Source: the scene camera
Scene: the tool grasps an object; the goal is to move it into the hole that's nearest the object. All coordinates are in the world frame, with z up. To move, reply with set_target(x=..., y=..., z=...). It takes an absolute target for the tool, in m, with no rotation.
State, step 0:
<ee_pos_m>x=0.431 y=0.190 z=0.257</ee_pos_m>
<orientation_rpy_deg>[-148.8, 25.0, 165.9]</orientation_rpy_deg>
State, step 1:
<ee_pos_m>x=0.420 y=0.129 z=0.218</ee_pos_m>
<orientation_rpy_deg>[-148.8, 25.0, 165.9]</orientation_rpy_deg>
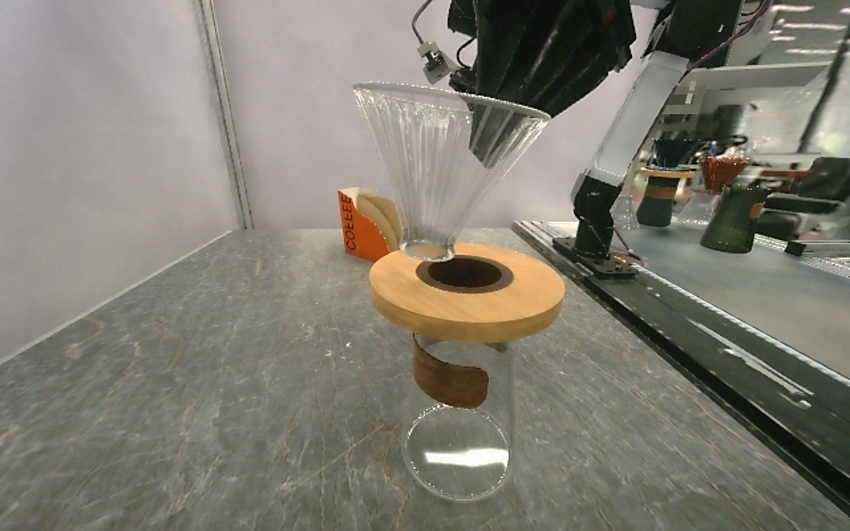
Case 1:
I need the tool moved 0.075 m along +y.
set_target(x=0.420, y=0.204, z=0.218)
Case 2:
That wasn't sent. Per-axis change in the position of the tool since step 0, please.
x=-0.011 y=-0.061 z=-0.039
